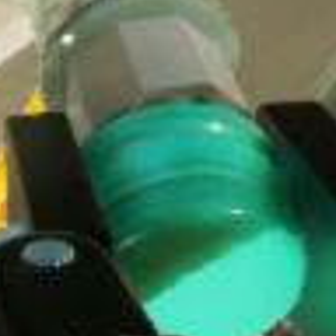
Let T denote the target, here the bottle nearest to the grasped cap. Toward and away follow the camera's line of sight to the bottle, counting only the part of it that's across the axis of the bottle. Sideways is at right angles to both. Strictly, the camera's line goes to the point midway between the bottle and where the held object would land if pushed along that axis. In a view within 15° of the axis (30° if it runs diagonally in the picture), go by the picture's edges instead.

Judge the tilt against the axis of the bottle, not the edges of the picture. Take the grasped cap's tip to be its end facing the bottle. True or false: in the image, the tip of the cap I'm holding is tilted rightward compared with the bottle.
True

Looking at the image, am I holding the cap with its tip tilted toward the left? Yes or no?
No

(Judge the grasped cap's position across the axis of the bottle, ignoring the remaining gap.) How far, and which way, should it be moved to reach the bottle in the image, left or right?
1.8 mm right

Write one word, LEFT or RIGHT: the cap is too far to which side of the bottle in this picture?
LEFT

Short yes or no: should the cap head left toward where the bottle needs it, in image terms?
No
